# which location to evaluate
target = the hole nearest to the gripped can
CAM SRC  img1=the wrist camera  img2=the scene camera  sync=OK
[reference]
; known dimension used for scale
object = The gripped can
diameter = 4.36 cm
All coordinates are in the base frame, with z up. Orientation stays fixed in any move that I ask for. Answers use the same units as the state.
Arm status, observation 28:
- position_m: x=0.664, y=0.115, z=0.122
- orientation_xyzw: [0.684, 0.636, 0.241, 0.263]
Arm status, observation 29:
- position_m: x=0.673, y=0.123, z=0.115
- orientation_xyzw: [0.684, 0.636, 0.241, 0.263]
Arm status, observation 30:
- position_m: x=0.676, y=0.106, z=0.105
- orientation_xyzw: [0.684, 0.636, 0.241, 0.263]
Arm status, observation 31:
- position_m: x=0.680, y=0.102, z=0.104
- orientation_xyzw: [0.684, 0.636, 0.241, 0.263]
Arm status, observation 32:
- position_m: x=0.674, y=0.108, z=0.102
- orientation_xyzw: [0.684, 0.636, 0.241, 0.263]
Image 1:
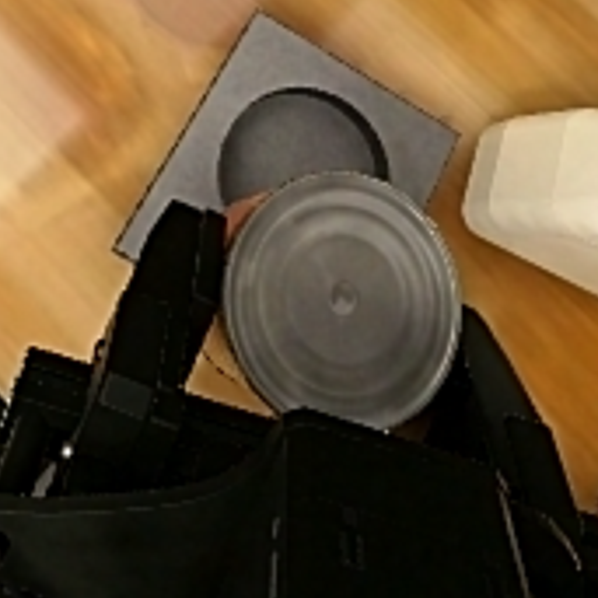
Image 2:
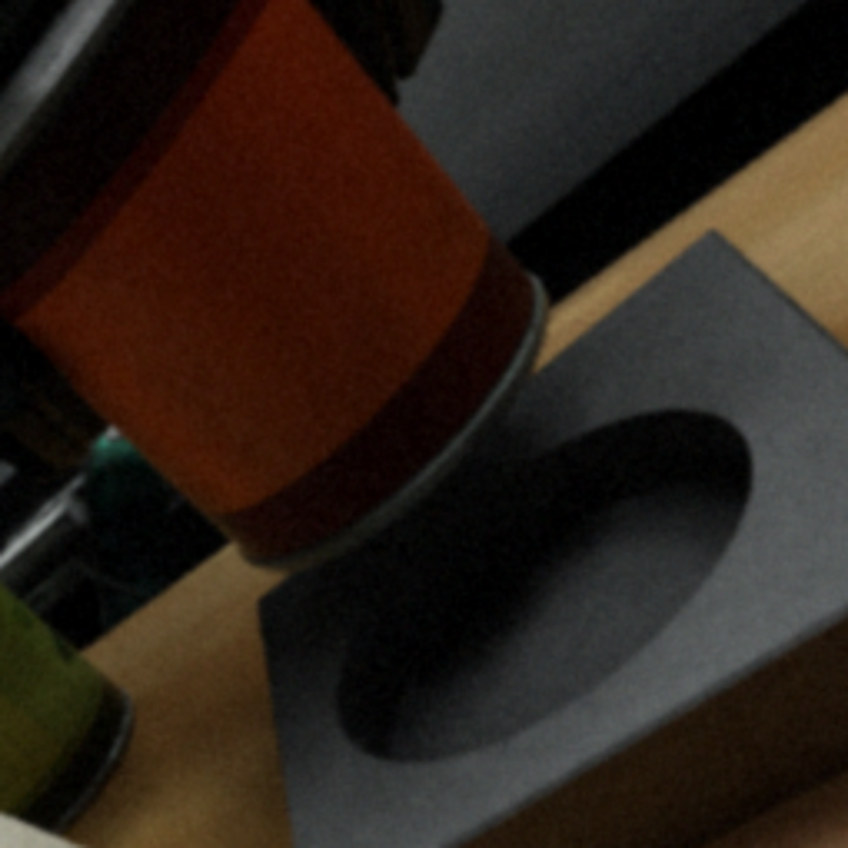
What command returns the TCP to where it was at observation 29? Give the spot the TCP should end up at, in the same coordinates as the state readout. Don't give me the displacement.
x=0.673, y=0.123, z=0.115

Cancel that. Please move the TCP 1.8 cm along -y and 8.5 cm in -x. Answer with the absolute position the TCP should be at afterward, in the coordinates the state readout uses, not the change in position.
x=0.589, y=0.090, z=0.102
